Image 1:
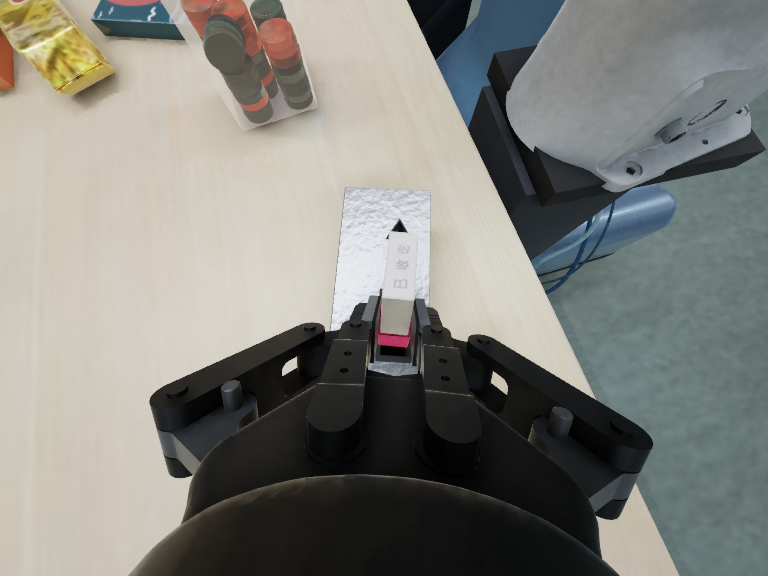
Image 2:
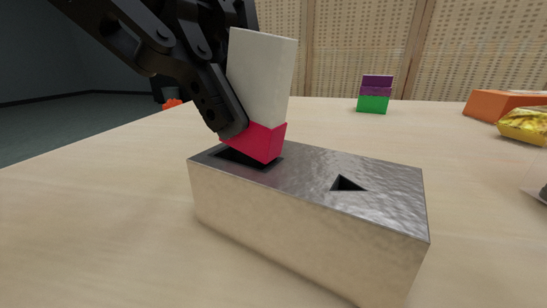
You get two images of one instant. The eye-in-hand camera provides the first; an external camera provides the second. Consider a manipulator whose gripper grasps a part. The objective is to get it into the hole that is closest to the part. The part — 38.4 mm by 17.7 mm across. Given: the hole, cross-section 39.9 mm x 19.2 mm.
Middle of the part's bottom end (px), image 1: (395, 316)
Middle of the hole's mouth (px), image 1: (394, 324)
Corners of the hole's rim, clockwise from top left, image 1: (382, 294), (410, 295), (408, 356), (378, 354)
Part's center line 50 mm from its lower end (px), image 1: (399, 279)
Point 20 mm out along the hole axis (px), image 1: (395, 320)
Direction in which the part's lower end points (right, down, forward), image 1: [0.00, 0.44, 0.90]
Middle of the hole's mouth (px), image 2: (244, 156)
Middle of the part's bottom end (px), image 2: (249, 147)
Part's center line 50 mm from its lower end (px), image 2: (259, 65)
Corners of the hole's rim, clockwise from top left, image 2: (212, 155), (231, 145), (277, 158), (261, 170)
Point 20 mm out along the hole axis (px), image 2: (243, 128)
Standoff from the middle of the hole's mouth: 7.7 mm
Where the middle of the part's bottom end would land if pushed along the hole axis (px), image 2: (250, 158)
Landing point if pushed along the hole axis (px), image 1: (394, 318)
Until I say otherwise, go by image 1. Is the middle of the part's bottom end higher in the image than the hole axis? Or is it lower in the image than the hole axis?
Higher
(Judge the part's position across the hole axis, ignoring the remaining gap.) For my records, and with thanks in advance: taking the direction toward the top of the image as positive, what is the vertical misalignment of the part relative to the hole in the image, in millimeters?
+4.1 mm
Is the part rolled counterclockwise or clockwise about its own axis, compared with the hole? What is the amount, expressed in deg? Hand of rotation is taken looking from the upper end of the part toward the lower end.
Clockwise, 3 degrees
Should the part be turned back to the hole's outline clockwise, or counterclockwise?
counterclockwise
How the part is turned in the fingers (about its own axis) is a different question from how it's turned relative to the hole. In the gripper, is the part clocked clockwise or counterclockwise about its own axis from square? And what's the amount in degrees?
Clockwise, 2 degrees
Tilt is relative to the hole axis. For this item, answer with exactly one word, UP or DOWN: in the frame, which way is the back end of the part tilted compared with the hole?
UP
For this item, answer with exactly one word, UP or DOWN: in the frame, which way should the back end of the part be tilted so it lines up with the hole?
DOWN
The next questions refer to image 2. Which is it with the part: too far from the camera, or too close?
Too close to the camera, 2.4 mm.
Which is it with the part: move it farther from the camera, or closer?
Move it farther from the camera, 2.4 mm.
